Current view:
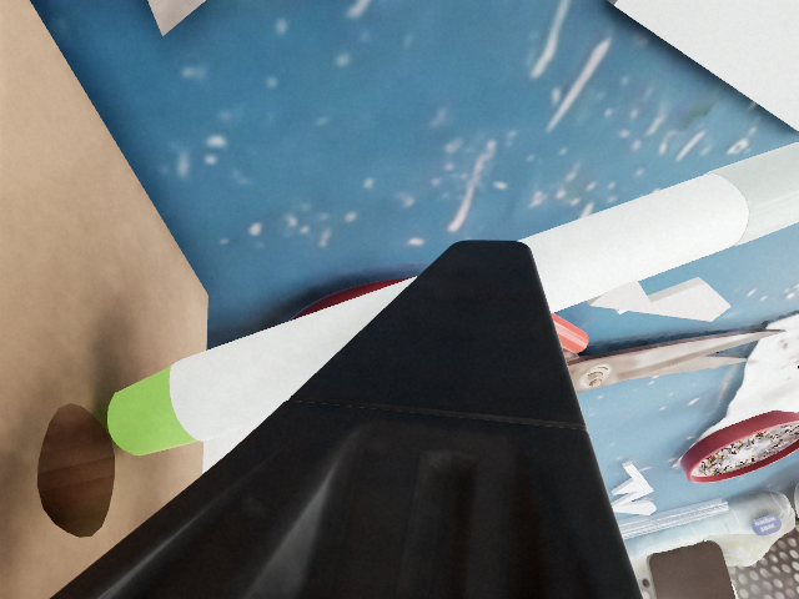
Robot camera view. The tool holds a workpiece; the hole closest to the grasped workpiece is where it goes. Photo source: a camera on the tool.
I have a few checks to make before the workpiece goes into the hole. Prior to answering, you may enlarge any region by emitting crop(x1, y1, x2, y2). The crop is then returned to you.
crop(0, 149, 450, 599)
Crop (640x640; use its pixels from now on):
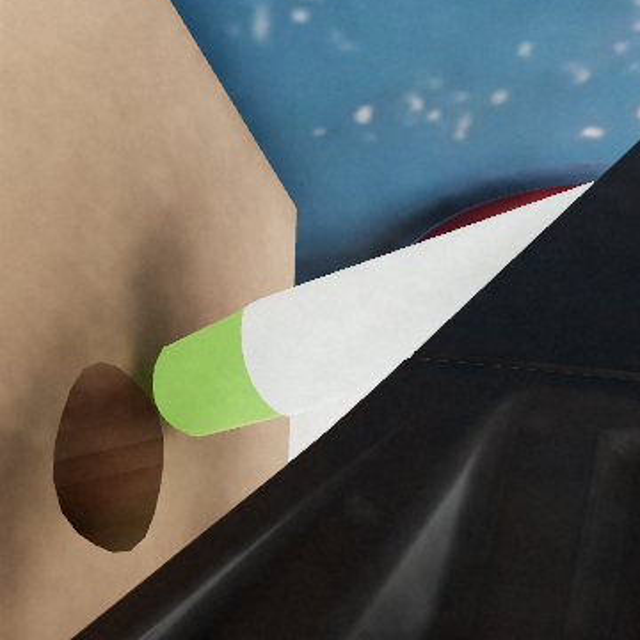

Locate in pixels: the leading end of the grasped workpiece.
[175, 393]

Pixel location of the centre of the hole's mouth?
[115, 455]

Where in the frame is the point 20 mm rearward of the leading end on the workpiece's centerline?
[363, 325]

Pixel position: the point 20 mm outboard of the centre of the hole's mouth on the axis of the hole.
[336, 405]

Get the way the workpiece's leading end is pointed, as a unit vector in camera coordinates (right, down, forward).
[-0.94, 0.34, -0.07]

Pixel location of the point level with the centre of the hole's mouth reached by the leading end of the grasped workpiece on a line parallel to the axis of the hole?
[154, 398]

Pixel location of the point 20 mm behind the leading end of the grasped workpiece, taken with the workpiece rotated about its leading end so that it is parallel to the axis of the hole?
[370, 350]

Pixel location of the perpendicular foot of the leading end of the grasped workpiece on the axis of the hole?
[138, 449]

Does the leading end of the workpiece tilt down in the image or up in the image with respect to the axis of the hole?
down

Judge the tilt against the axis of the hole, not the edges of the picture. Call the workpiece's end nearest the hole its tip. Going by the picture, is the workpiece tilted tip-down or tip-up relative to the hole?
tip-down

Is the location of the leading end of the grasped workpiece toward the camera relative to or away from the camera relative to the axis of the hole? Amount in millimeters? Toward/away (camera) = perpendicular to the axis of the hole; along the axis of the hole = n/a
away, 8 mm

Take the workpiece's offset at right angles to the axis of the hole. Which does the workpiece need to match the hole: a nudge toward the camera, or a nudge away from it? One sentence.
It needs a nudge toward the camera.

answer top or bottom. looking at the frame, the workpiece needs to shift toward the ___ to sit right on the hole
bottom

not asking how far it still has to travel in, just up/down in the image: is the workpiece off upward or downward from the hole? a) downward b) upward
b

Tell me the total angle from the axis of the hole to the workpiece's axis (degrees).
8°
